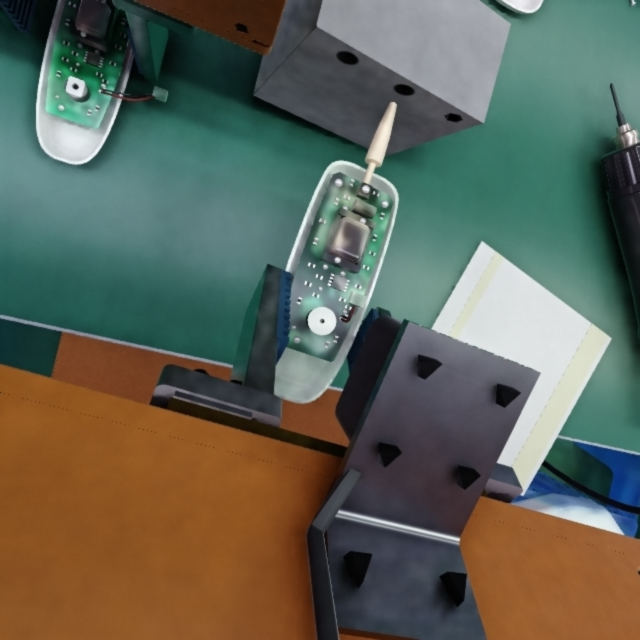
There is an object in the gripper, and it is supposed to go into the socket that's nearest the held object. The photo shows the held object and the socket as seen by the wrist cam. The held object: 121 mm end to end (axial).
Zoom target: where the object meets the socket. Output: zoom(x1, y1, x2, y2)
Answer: zoom(330, 20, 490, 180)
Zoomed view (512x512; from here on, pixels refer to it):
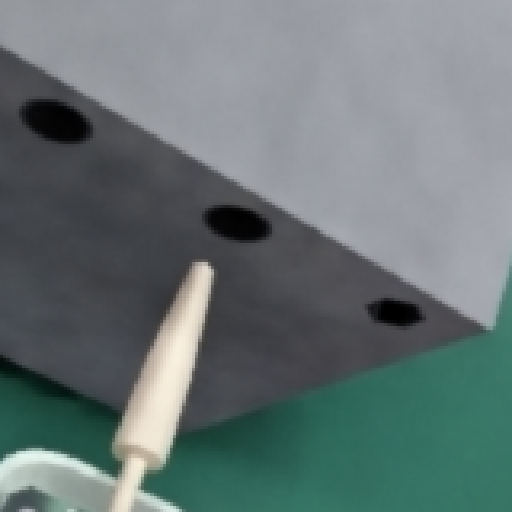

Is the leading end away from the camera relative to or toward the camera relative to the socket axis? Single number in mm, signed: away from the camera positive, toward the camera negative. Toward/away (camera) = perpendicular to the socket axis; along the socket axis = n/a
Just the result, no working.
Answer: -5.9

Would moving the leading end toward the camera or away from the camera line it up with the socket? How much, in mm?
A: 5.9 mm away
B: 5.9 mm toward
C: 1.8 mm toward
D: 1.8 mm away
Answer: A

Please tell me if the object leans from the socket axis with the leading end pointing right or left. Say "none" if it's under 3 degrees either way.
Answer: Right

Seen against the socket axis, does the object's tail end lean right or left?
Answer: Left

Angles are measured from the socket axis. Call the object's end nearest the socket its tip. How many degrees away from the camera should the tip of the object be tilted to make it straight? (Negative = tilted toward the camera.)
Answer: -5°

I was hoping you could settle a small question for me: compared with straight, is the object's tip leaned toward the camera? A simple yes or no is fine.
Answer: No
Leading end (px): (202, 268)
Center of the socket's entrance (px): (237, 224)
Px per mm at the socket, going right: 8.0
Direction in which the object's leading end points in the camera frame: [0.33, -0.94, 0.04]
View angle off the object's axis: 60 degrees
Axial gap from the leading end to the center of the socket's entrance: 9.1 mm
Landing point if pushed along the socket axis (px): (222, 194)
